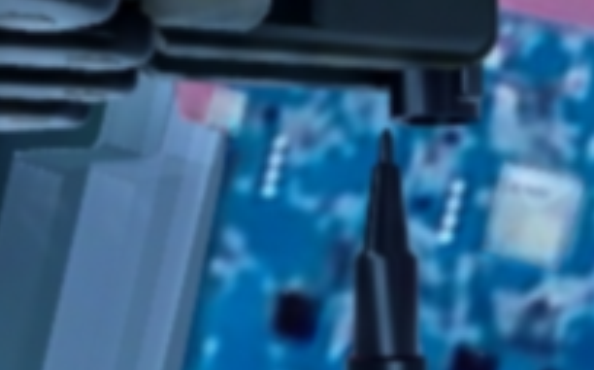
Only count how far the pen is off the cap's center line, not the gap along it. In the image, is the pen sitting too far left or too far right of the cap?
Left
